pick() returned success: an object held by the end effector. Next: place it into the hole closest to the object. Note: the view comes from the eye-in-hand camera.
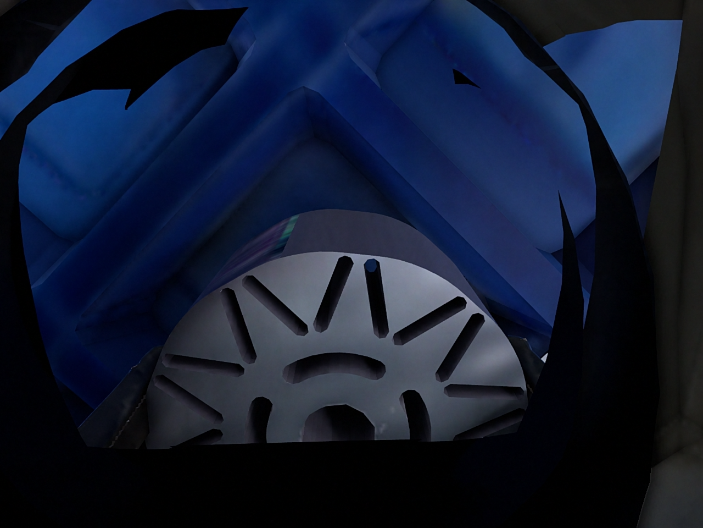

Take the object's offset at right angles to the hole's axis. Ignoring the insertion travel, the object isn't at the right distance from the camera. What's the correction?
Move it farther from the camera.
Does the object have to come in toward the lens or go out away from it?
out
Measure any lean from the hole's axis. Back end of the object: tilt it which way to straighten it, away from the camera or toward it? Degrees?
Toward the camera, 8.6°
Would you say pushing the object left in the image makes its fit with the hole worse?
No
